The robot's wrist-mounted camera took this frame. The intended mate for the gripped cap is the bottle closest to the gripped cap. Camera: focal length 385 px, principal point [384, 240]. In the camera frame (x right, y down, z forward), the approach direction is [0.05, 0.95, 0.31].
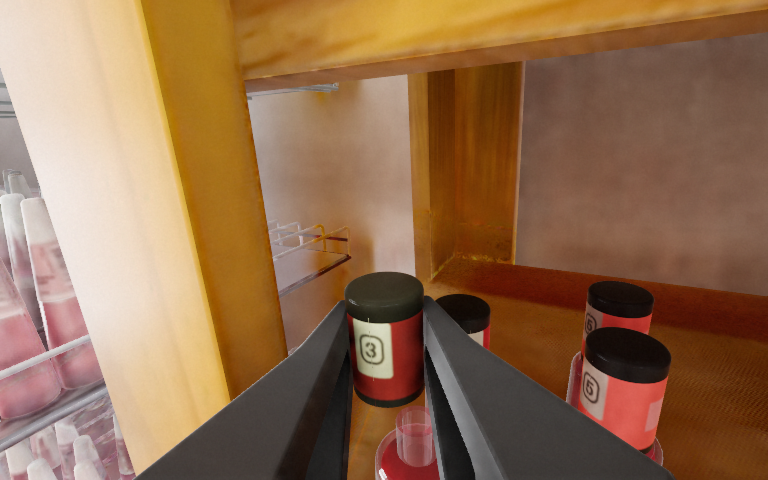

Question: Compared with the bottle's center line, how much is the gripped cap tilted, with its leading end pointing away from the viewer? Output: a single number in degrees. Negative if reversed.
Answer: +0.2

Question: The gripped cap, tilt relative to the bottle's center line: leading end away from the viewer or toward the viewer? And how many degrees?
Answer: 0.2° away
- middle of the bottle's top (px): [416, 420]
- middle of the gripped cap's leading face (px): [389, 381]
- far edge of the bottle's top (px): [415, 405]
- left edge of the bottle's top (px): [395, 421]
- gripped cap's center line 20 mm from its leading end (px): [385, 323]
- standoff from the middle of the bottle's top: 13.8 mm
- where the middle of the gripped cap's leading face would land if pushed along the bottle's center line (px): [391, 418]
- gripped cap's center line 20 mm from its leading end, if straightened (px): [385, 323]
